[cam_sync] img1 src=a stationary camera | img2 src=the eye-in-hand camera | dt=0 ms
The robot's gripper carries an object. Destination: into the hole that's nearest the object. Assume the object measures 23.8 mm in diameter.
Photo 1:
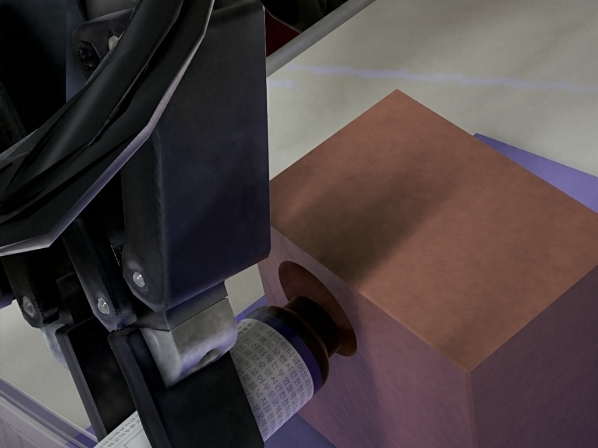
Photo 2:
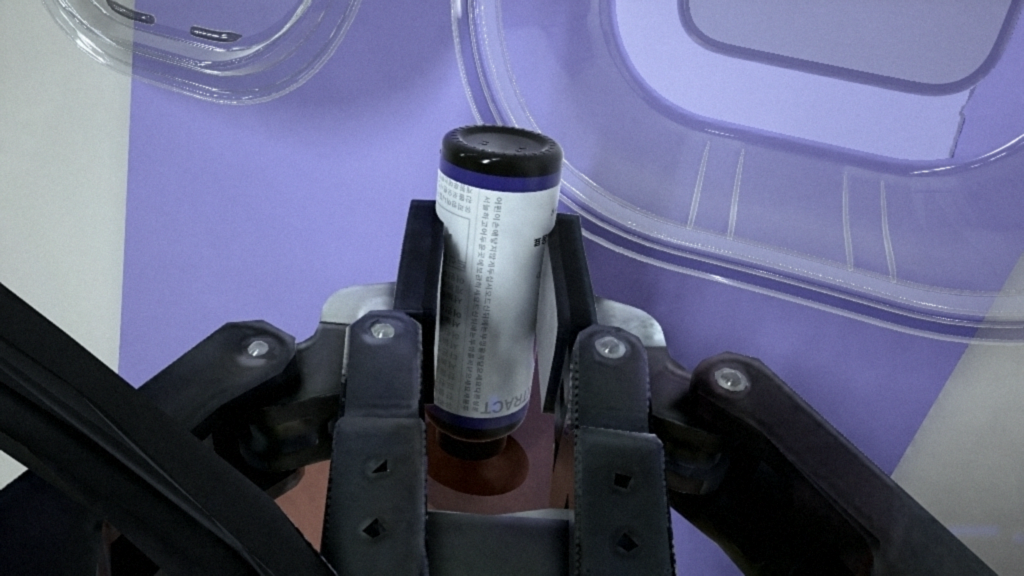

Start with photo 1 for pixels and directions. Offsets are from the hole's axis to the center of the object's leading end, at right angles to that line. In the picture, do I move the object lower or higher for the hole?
Move it higher in the picture.
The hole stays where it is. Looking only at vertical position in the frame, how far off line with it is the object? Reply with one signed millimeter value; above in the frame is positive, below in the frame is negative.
-2.5 mm
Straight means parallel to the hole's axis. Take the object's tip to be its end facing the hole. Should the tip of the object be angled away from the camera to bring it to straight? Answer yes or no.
no
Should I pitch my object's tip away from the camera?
No.
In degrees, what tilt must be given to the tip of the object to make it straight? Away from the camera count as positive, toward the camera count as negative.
-8°
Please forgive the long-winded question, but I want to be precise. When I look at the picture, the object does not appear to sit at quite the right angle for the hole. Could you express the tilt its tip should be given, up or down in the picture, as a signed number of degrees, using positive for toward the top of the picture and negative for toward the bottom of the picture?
-3°
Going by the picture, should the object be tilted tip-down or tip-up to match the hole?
tip-down
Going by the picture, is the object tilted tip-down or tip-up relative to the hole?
tip-up
